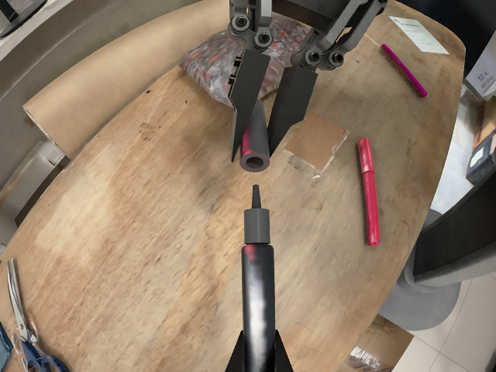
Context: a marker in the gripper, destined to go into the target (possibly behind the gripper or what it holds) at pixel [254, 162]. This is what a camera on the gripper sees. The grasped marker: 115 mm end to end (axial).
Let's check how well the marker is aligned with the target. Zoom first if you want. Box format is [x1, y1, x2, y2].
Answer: [170, 120, 320, 270]
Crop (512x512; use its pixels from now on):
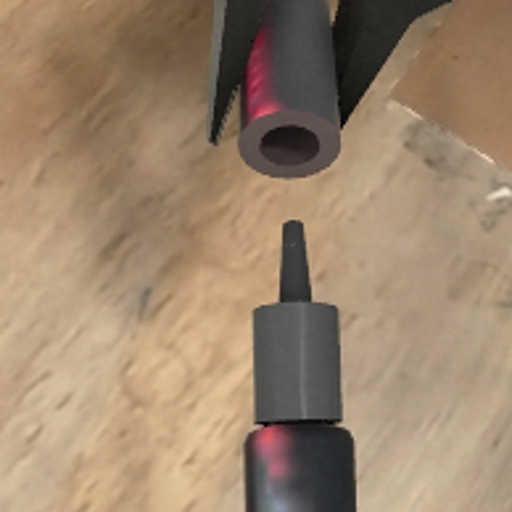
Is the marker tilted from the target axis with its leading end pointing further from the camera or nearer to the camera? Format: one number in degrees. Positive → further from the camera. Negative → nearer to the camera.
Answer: -19
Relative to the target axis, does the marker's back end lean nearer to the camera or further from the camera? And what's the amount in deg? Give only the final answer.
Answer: Further, 19°
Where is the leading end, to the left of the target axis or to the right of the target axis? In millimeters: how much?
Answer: Right, 0.2 mm
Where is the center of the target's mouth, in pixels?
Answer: (289, 146)
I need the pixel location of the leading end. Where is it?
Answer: (292, 222)
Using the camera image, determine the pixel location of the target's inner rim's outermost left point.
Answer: (258, 146)
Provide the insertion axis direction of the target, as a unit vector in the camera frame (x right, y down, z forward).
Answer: [0.00, -0.81, 0.59]
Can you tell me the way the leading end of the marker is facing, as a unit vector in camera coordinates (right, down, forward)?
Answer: [-0.02, -0.95, 0.30]
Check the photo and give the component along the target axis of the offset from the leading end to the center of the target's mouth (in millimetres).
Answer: 14.0 mm
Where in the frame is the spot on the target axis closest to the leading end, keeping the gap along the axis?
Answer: (291, 222)
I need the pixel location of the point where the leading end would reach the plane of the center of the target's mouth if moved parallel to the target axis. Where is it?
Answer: (290, 145)
